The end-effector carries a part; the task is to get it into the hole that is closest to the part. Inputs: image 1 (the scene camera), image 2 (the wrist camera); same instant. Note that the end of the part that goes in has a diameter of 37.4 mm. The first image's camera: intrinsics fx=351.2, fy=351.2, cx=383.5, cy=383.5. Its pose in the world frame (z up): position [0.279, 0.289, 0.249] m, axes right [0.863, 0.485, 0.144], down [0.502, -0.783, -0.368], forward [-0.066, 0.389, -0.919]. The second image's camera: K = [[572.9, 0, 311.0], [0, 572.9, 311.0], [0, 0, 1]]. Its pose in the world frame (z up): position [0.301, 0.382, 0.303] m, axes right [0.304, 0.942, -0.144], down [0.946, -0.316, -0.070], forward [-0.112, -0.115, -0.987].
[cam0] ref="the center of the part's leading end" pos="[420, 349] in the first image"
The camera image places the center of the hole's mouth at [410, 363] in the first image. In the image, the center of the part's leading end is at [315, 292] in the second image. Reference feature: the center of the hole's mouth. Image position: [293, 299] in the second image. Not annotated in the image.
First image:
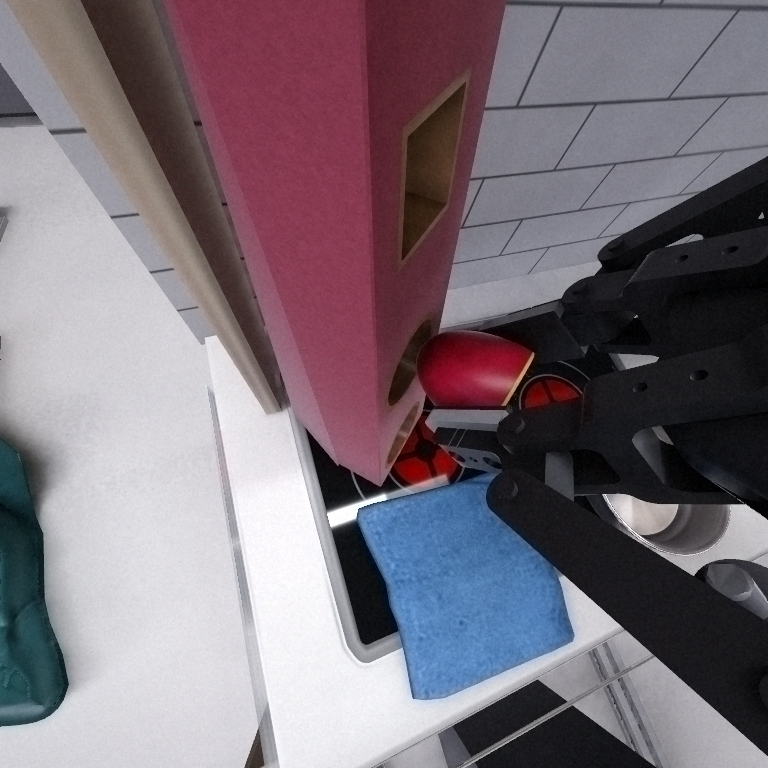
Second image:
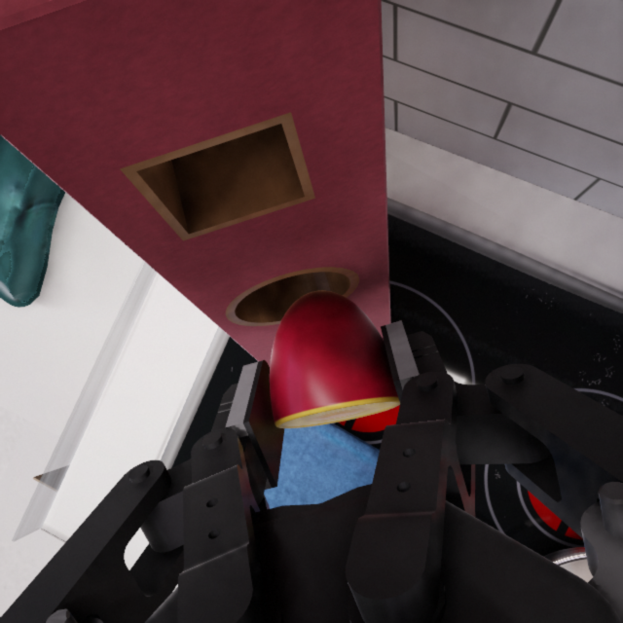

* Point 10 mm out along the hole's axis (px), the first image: [432, 373]
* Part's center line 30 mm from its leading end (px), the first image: [485, 385]
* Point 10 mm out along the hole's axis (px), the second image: [301, 327]
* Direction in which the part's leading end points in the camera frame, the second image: [-0.18, -0.94, 0.29]
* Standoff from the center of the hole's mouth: 0.6 mm
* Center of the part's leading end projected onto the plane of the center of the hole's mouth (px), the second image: [314, 291]
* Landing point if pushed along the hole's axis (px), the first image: [419, 349]

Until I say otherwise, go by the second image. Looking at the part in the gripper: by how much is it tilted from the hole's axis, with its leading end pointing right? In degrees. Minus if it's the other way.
5.4

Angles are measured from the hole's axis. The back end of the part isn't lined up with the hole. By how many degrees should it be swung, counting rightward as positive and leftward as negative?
+5.4°

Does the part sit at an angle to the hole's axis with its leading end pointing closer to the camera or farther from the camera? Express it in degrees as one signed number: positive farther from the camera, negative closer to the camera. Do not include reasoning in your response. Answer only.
-1.5

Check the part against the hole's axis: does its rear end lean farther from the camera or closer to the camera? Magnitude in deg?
Farther, 1.5°

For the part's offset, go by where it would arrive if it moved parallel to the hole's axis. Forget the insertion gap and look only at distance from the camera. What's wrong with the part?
Too close to the camera.

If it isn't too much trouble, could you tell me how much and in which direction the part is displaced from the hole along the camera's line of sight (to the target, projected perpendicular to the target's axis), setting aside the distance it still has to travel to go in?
1.6 mm toward the camera

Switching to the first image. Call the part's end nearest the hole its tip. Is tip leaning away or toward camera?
away

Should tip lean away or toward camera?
toward
